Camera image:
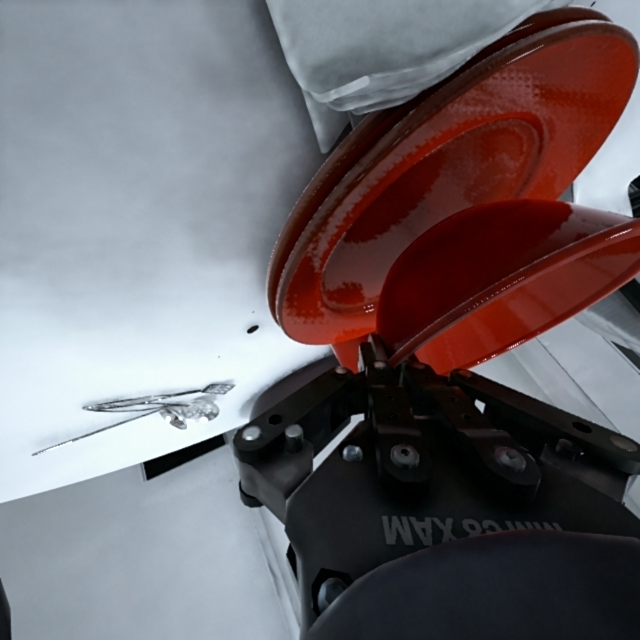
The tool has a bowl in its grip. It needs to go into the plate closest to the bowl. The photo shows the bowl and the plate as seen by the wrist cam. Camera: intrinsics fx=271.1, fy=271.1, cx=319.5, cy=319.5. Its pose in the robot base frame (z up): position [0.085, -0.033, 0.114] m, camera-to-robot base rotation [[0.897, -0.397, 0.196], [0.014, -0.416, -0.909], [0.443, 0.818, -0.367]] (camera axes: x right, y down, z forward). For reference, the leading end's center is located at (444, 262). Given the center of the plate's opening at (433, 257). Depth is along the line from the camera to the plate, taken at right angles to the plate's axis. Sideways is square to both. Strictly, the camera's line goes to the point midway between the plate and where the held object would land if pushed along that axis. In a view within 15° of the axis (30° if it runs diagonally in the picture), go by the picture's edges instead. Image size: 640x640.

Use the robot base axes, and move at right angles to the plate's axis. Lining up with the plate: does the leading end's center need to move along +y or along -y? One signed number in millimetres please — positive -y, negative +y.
16.0
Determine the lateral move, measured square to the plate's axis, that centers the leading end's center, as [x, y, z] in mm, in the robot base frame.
[8.9, -16.0, 0.0]
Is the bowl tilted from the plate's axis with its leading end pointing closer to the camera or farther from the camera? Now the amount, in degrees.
farther, 9°
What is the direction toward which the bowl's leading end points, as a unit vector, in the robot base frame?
[0.12, -0.10, -0.99]
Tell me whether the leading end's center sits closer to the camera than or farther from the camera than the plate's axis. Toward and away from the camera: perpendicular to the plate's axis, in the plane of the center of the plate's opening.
closer
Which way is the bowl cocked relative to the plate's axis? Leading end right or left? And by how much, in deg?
right, 1°
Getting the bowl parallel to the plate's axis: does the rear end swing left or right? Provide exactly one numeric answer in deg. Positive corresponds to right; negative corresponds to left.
1
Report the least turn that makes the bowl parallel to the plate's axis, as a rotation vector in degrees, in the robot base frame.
[6, 7, 0]
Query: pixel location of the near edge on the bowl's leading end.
(421, 233)
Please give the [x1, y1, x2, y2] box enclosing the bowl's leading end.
[382, 202, 512, 304]
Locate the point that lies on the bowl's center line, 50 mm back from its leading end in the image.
(489, 319)
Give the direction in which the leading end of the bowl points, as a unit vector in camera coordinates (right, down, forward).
[-0.33, -0.81, 0.48]
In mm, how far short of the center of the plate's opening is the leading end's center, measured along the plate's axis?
14.8 mm
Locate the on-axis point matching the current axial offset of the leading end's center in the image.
(445, 271)
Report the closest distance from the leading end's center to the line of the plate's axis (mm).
18.3 mm
